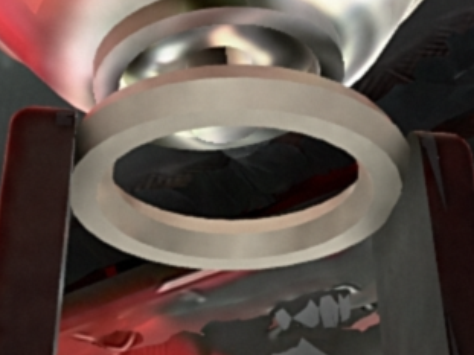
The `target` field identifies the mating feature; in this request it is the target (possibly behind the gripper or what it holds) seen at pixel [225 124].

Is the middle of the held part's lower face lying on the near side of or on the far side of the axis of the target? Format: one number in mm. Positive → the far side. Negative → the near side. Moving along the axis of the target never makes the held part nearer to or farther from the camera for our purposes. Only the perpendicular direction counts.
3.3
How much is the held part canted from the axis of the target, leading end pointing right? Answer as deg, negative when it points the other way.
6
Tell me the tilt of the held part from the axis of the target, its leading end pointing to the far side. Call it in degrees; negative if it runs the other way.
1
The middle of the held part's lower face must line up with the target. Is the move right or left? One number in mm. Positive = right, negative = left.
-0.8
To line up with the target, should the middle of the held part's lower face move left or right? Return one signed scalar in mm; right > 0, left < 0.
-0.8
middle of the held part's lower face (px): (236, 157)
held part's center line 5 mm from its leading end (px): (236, 195)
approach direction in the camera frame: [-0.15, -0.82, 0.55]
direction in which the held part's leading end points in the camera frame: [-0.05, -0.82, 0.57]
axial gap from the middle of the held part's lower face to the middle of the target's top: 2.7 mm
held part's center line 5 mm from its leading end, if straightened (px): (241, 195)
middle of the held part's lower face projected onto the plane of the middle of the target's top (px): (234, 138)
